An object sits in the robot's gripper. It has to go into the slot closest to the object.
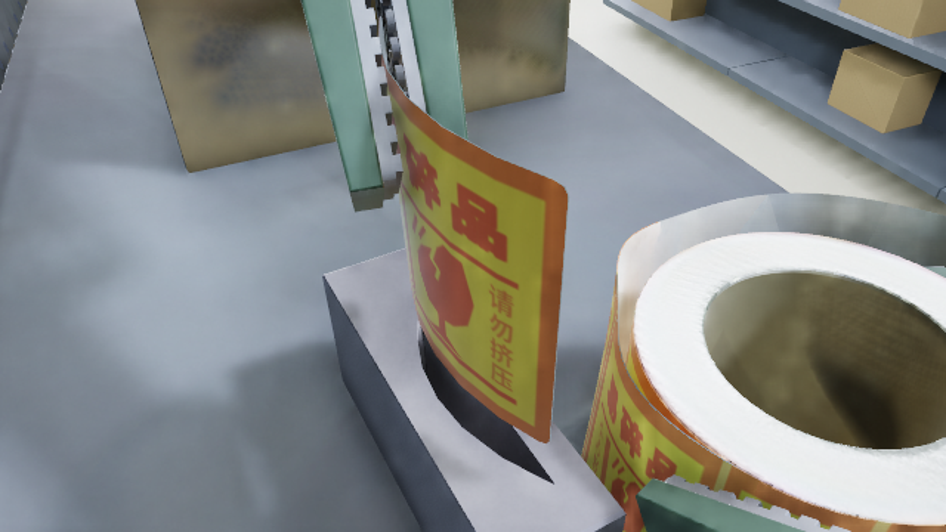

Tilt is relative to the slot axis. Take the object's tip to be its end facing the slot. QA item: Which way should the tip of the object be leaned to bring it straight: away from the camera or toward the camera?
The tip should be leaned 5° toward the camera.
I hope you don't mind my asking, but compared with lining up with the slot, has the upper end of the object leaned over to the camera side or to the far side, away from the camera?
Camera side
